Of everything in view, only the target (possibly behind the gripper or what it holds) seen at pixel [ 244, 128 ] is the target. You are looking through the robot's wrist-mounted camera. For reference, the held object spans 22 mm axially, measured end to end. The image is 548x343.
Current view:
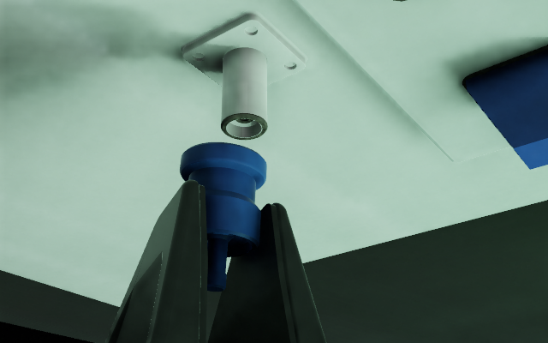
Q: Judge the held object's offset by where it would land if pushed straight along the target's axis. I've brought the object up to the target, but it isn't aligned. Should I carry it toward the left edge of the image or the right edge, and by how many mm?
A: The right edge, 3 mm
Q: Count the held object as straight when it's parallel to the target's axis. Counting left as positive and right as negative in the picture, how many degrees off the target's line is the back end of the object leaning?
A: 3°
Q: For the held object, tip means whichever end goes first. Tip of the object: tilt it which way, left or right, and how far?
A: 3° to the left
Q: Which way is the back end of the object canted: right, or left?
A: It's canted left.
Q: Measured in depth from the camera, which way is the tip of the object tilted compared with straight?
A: Toward the camera
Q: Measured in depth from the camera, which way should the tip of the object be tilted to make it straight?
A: Away from the camera
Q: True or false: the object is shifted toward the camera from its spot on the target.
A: True
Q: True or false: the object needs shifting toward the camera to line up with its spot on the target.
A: False
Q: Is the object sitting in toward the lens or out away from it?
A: in
